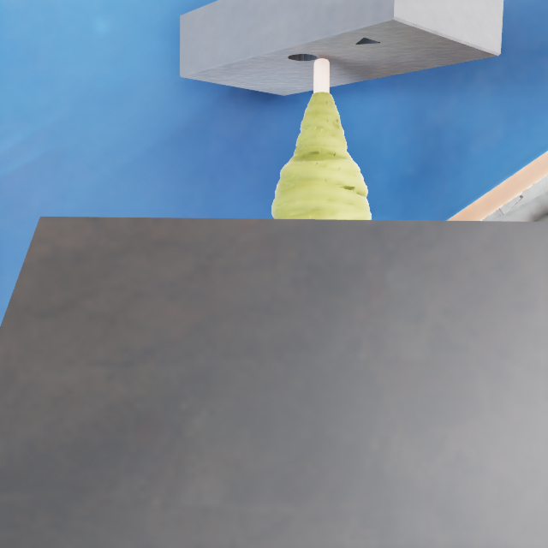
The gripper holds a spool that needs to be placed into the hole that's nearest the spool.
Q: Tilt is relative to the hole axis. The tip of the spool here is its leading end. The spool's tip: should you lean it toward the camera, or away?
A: toward
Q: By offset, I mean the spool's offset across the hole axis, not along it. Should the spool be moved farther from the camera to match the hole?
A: Yes
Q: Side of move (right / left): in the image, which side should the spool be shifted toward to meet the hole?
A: Left
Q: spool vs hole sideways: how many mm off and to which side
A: 5.4 mm, right
